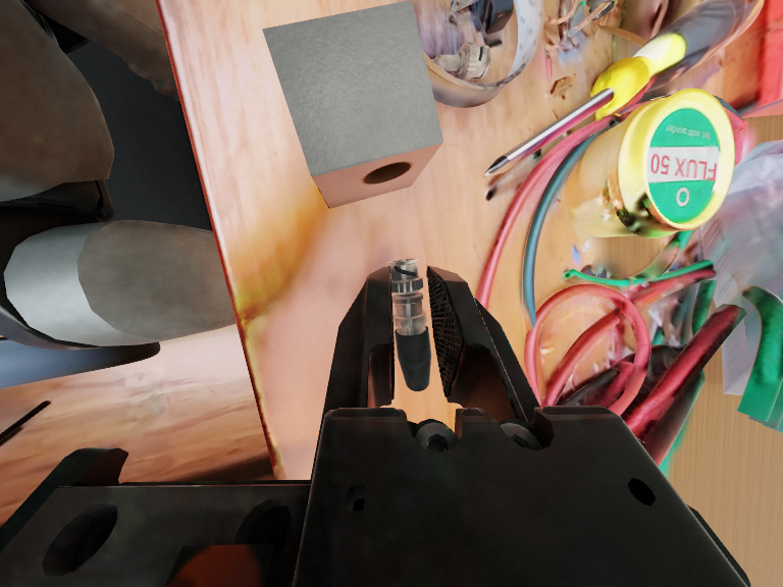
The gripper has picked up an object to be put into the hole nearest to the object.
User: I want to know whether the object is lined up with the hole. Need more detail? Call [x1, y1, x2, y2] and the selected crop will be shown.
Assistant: [140, 80, 470, 410]
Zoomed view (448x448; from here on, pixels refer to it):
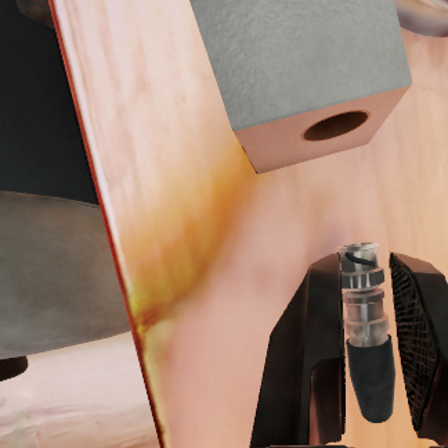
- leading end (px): (357, 244)
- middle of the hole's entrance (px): (335, 127)
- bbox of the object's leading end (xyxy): [336, 241, 377, 248]
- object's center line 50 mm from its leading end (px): (374, 391)
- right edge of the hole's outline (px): (368, 116)
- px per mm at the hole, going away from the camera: 1.0
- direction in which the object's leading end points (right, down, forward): [-0.13, -0.97, -0.20]
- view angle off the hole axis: 74°
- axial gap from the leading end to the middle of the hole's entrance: 35 mm
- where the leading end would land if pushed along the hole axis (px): (324, 128)
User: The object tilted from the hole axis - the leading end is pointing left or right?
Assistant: right
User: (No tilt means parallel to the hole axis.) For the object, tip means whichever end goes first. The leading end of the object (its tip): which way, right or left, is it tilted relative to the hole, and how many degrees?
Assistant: Right, 9°
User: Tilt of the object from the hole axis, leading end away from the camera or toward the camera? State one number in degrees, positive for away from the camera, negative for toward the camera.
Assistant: -1
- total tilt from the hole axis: 9°
